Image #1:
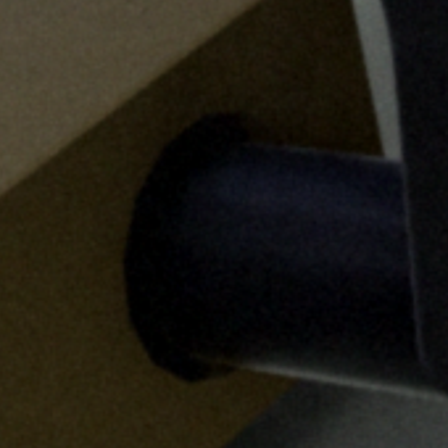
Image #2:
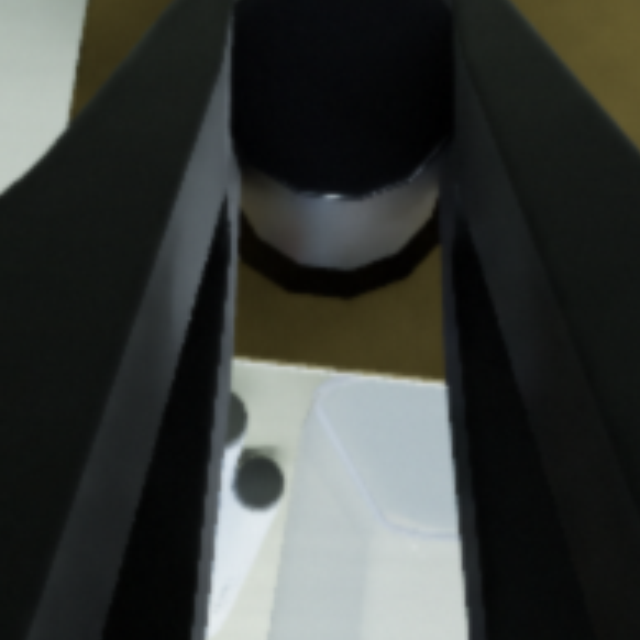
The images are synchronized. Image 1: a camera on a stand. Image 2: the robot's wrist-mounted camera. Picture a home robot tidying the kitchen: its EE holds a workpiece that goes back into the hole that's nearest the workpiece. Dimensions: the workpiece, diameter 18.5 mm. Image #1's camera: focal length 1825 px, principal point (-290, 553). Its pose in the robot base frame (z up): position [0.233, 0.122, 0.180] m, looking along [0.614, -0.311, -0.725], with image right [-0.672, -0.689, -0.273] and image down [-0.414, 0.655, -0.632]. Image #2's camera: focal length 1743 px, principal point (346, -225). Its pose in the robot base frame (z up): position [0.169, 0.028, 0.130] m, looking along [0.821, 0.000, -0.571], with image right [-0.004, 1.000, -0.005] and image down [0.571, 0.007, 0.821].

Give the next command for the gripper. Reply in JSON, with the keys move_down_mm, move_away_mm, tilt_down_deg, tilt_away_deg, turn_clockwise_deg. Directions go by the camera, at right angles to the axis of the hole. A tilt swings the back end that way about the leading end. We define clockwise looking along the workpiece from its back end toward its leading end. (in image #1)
{"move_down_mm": -0.2, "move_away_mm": 0.2, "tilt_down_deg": -1, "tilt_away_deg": 0, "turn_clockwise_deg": 0}
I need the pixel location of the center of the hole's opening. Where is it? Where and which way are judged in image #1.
(217, 249)
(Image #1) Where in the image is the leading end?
(218, 251)
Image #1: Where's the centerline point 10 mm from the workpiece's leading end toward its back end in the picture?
(316, 265)
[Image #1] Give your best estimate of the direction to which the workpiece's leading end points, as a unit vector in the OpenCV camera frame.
[-0.57, -0.24, 0.79]
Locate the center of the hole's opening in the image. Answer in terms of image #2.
(333, 159)
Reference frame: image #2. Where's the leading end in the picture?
(337, 158)
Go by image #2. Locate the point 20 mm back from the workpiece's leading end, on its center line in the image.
(339, 124)
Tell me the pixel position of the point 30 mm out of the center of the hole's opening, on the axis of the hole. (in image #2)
(331, 106)
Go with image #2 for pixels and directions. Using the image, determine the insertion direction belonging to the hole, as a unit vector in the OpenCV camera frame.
[0.00, 0.33, 0.94]
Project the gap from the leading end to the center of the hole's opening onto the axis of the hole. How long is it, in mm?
0 mm
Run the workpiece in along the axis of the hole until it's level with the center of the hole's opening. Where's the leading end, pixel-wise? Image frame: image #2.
(337, 159)
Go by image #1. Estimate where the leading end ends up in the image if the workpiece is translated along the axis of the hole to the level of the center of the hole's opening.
(214, 251)
